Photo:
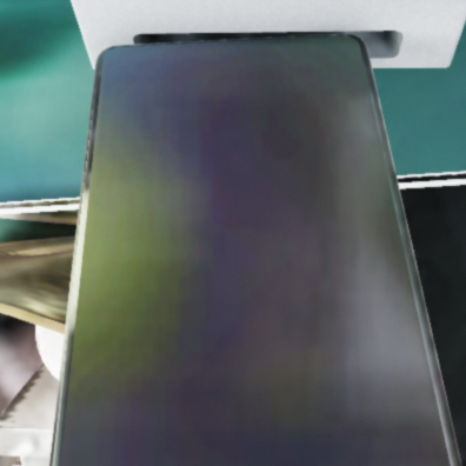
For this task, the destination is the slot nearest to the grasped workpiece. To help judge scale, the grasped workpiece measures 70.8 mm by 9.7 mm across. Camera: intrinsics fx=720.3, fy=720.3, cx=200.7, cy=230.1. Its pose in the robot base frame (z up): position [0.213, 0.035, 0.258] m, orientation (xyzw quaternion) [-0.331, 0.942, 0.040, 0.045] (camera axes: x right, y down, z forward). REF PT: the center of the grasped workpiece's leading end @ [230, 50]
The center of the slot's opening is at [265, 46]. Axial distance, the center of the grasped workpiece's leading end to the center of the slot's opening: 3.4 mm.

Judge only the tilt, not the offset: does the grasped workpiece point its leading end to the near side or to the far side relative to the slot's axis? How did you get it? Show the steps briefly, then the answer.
Leading end at [230, 50]
50 mm back along its center line: [237, 195]
If it were straight, that would be at [222, 215]
The difference has a component of 17.4 px to the near side
At about 2.07 px/mm, that's 17.4 / 2.07 = 8.4 mm
Its back end leans asin(8.4 / 50) = 10° that way, so its leading end points to the far side
Answer: Far side
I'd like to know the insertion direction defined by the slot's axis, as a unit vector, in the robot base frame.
[0.54, -0.68, -0.49]
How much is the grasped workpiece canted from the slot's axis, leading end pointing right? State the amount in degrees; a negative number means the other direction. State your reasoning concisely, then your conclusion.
Leading end at [230, 50]
50 mm back along its center line: [237, 195]
If it were straight, that would be at [222, 215]
The difference has a component of 15.0 px right
At about 4.32 px/mm, that's 15.0 / 4.32 = 3.5 mm
Its back end leans asin(3.5 / 50) = 4° that way, so its leading end points left
Answer: -4
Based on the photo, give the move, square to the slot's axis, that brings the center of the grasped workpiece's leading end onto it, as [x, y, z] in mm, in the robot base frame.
[-8.1, -4.9, -2.2]
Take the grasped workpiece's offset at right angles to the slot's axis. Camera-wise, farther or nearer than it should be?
Nearer
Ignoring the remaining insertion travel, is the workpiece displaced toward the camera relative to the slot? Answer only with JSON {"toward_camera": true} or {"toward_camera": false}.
{"toward_camera": true}
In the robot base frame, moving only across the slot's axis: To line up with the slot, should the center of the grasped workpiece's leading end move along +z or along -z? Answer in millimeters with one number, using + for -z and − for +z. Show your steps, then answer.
Move right ≈ 9.5 mm, along [-0.80, -0.60, -0.05]
Move to the far side ≈ 2.0 mm, along [-0.26, 0.42, -0.87]
z: 9.5 × -0.05 + 2.0 × -0.87 = -2.2 mm
Answer: 2.2
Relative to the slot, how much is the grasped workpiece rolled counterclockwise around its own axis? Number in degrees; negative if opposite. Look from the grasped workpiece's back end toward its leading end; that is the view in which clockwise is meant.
-1
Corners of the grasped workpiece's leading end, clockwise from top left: [103, 42], [357, 29], [353, 57], [109, 69]
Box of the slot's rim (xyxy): [131, 30, 404, 60]
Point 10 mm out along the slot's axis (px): [265, 75]
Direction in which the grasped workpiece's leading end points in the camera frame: [-0.01, -0.80, 0.59]
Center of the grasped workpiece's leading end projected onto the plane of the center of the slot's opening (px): [230, 40]
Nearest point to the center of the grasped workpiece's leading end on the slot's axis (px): [265, 55]
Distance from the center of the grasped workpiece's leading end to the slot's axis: 9.7 mm
